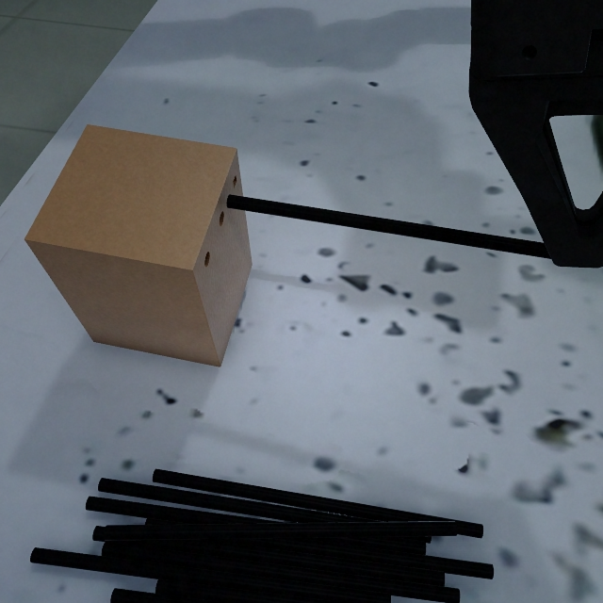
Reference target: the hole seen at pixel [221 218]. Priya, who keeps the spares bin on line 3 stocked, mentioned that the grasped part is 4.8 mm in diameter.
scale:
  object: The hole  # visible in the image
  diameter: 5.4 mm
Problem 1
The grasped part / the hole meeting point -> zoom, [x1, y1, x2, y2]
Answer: [170, 130, 300, 260]
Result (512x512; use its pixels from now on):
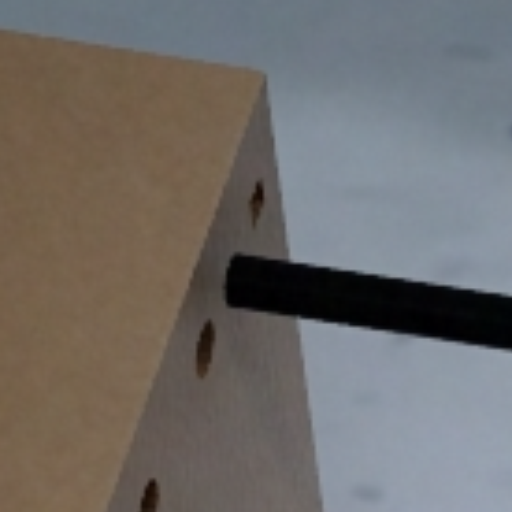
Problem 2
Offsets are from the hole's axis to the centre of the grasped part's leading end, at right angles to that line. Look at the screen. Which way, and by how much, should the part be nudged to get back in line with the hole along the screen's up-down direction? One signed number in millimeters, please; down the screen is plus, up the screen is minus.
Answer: +6.5 mm
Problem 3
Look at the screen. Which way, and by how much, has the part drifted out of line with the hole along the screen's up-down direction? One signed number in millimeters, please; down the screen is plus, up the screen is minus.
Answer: -6.5 mm
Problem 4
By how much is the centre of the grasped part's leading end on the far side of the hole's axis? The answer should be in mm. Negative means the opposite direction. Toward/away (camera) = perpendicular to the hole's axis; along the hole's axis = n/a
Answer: -1.9
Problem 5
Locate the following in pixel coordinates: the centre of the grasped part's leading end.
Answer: (233, 280)
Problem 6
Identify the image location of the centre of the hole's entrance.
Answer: (204, 349)
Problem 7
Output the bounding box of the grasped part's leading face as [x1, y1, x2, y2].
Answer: [224, 253, 242, 307]
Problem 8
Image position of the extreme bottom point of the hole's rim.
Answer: (200, 380)
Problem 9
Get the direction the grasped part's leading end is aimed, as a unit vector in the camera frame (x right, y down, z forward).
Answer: [-0.97, -0.18, 0.17]
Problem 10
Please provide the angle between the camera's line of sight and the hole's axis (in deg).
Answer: 75 degrees
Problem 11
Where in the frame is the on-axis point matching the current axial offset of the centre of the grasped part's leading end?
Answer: (227, 353)
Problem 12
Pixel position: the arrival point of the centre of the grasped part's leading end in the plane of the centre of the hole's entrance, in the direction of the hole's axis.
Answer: (210, 276)
